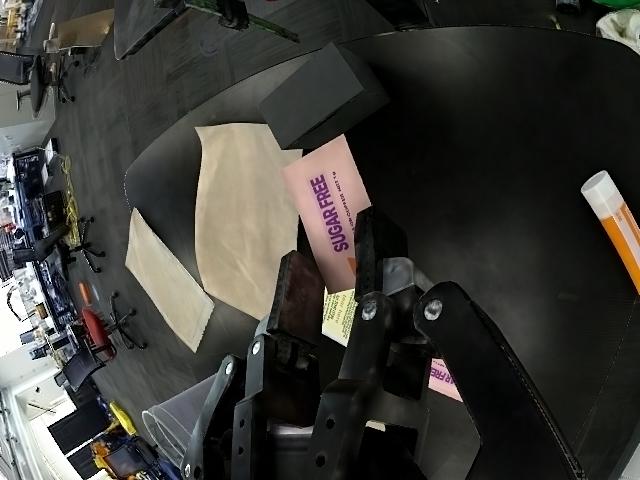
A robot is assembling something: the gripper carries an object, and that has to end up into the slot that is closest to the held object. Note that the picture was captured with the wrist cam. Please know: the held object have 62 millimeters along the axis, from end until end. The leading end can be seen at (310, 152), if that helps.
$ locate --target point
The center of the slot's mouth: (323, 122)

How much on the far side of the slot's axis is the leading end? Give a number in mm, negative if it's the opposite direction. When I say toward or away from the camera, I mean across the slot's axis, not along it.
-25.4
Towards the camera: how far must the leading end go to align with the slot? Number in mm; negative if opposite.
-25.4
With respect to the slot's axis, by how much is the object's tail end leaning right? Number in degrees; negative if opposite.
-7
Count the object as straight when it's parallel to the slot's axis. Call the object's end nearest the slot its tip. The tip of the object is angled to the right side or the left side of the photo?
It is angled to the right side.
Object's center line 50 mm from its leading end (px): (352, 263)
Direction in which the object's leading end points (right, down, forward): [-0.35, -0.94, 0.02]
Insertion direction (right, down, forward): [-0.47, -0.88, 0.00]
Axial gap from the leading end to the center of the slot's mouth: 17.1 mm
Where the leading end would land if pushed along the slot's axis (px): (292, 119)
